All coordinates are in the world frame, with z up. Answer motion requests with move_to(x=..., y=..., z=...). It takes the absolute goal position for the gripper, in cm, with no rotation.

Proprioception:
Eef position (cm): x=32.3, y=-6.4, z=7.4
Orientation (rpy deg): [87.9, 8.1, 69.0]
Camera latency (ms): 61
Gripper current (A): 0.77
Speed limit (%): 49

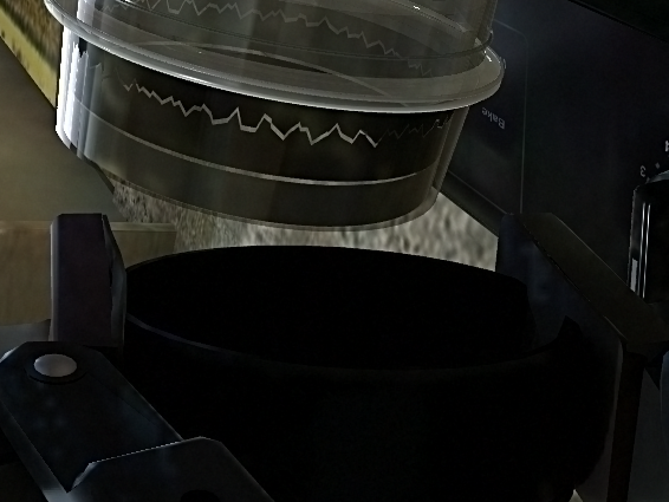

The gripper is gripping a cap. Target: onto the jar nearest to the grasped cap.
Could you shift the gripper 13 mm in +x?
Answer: move_to(x=33.6, y=-6.4, z=7.4)

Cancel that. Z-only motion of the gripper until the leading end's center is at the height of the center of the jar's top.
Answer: move_to(x=32.3, y=-6.4, z=6.3)
